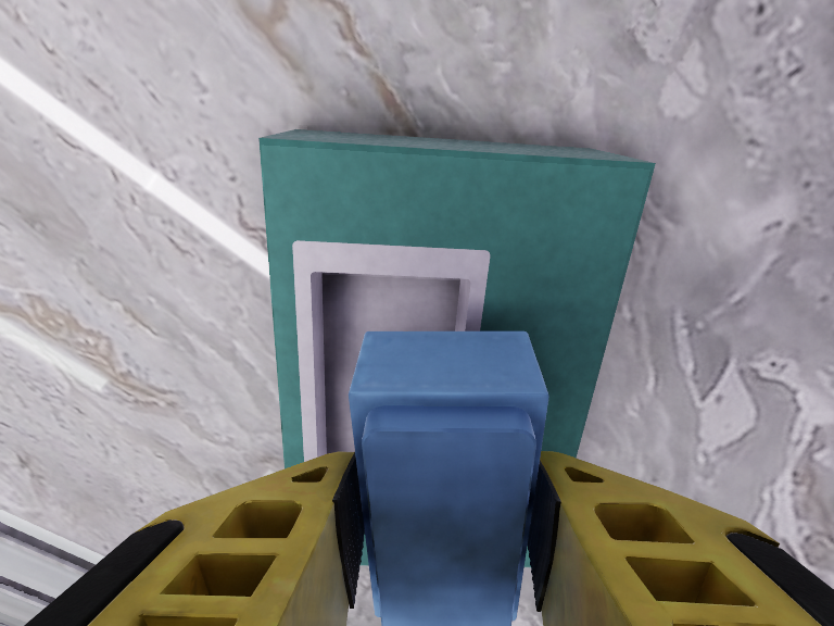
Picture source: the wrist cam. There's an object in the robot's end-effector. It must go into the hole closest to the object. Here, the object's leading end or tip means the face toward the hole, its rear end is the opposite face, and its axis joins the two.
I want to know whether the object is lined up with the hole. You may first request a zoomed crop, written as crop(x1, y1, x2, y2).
crop(300, 186, 740, 626)
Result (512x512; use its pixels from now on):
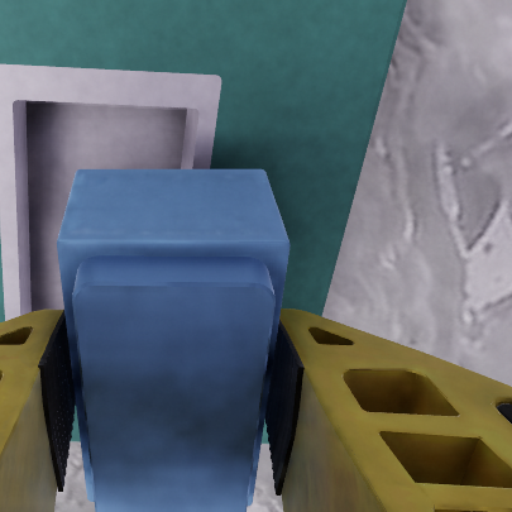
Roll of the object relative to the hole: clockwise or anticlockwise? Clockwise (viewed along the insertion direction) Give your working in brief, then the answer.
Across its leading end, its midline runs from (87, 308) to (250, 310)
Matched to the hole, that would run from (87, 303) to (249, 315)
So it's rolled about 5° anticlockwise
Answer: Anticlockwise
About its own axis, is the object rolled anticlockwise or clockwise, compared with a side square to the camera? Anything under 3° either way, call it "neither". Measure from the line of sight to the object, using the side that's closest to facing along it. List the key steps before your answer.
Across its leading end, its midline runs from (87, 308) to (250, 310)
Square to the camera, that would run from (88, 309) to (250, 308)
So it's rolled about 1° clockwise
Answer: neither
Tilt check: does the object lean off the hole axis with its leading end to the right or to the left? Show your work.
Leading end at (168, 309)
20 mm back along its center line: (170, 401)
If it were straight, that would be at (179, 396)
The difference has a component of 9.1 px to the left
At about 6.21 px/mm, that's 9.1 / 6.21 = 1.5 mm
Its rear end leans asin(1.5 / 20) = 4° that way, so its leading end points to the right
Answer: Right
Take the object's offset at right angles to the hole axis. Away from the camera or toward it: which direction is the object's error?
Away from the camera.
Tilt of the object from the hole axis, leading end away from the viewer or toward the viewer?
Toward
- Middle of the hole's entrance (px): (100, 252)
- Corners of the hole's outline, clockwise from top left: (12, 99), (199, 108), (168, 369), (22, 366)
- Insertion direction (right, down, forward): [-0.03, -0.42, 0.91]
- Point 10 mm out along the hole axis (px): (99, 283)
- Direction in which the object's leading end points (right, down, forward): [0.04, -0.48, 0.88]
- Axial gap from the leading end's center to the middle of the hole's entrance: 12.5 mm
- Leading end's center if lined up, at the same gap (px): (98, 291)
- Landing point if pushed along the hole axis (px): (163, 269)
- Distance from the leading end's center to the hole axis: 14.2 mm
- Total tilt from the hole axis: 6°
